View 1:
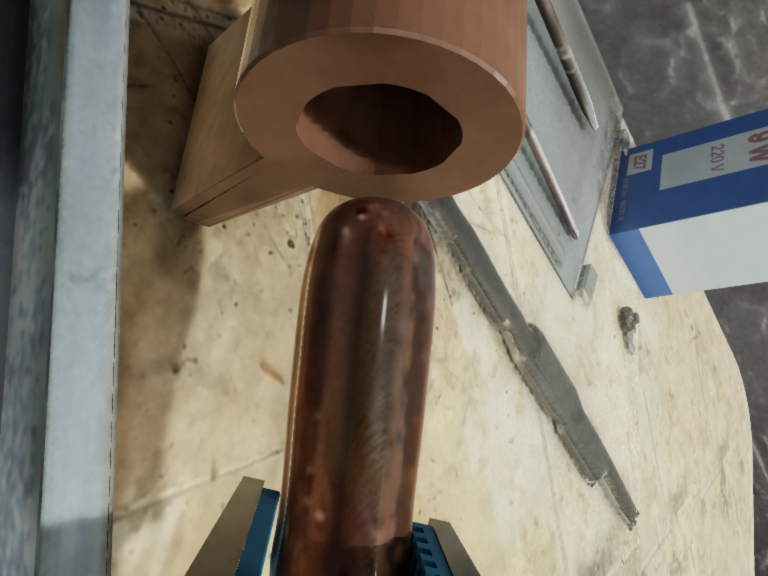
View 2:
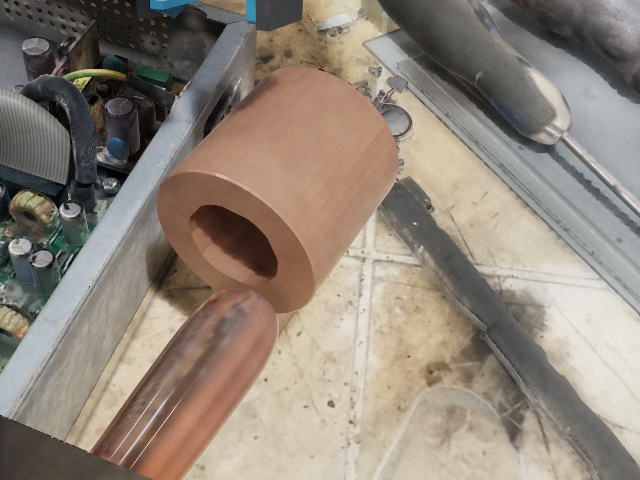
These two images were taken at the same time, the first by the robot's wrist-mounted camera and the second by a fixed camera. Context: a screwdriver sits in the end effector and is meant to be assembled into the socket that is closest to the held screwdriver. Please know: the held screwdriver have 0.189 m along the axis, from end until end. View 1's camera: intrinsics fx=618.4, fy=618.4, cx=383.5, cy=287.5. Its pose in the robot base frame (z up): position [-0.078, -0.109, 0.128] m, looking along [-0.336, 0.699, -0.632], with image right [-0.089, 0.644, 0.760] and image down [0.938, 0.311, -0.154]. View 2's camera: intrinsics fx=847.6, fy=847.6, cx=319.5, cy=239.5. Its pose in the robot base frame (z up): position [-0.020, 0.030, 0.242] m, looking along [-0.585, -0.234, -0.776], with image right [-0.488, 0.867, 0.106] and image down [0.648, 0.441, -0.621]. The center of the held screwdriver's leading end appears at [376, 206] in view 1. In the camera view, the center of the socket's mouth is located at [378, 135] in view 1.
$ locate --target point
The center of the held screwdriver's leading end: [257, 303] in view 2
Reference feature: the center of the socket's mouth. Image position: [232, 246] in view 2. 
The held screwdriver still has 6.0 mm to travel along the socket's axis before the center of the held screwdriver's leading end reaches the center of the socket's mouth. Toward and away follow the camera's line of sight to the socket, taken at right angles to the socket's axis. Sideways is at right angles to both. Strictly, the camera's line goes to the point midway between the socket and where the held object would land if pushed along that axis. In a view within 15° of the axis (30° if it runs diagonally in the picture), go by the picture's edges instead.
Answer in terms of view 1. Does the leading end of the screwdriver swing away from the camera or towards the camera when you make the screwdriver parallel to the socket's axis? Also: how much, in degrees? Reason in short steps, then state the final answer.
If it were straight, the screwdriver would be seen about 63° from end-on
It's seen about 64° from end-on
Its tail end leans 64 - 63 = 1° away from the camera, so its leading end points towards the camera
Answer: Away, 1°
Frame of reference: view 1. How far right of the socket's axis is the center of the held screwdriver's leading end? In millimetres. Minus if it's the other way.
+1.1
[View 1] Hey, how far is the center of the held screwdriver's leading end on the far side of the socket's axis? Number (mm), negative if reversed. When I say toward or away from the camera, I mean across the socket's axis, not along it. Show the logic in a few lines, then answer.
View 1: leading end at [376, 206], socket at [378, 135]
View 2: leading end at [257, 303], socket at [232, 246]
Let g be the gap along the axis, d the offset away from view 1's camera, and s the offset to the right in view 1
s ≈ 1.1 mm
In view 1 it looks 13.6 mm out along the axis: 0.84 g + 0.55 d = 13.6
In view 2 it looks 14.8 mm across the axis (right is positive): 0.93 d + 0.37 s = 14.8
Solving: g = 6.1 mm, d = 15.5 mm
Answer: +15.5
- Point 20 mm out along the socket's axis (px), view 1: [367, 238]
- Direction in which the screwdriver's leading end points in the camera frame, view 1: [0.09, -0.94, 0.32]
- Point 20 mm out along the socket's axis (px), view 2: [189, 298]
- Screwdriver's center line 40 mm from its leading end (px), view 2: [169, 420]
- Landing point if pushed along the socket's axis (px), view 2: [268, 288]
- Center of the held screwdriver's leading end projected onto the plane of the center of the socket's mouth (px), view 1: [379, 179]
